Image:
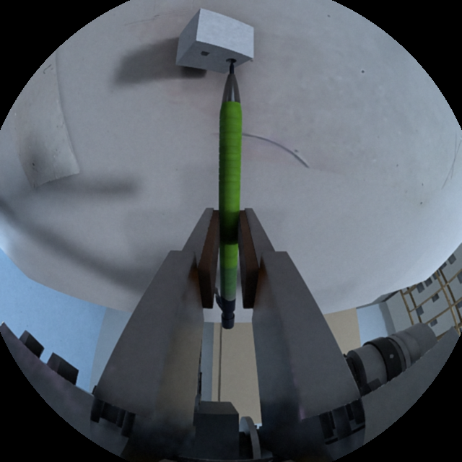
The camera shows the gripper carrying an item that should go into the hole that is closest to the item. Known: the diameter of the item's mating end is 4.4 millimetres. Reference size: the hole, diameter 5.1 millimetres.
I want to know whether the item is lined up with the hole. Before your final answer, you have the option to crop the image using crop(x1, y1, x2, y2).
crop(190, 40, 290, 140)
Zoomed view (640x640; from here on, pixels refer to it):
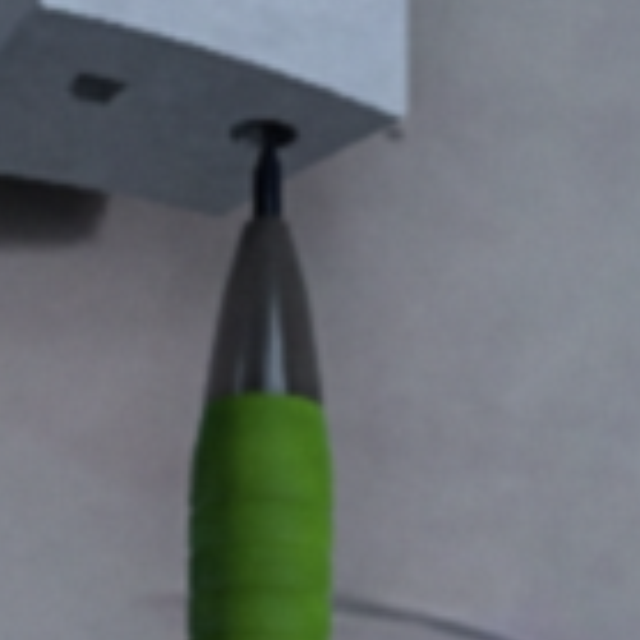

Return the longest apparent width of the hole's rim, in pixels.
69 px

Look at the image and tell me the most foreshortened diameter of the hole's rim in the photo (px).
30 px

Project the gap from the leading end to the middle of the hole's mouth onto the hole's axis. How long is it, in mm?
3 mm

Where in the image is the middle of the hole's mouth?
[263, 134]

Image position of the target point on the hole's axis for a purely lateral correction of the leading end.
[262, 162]

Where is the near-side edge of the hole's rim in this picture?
[264, 119]

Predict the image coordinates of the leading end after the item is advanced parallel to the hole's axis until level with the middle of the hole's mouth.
[270, 110]

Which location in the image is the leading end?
[269, 138]

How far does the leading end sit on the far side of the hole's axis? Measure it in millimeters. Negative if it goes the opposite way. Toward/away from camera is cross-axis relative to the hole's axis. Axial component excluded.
-4

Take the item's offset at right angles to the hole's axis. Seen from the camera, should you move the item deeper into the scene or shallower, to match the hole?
Deeper

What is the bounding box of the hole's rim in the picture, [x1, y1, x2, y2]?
[229, 119, 298, 149]

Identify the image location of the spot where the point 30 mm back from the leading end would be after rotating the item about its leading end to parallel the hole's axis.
[255, 506]
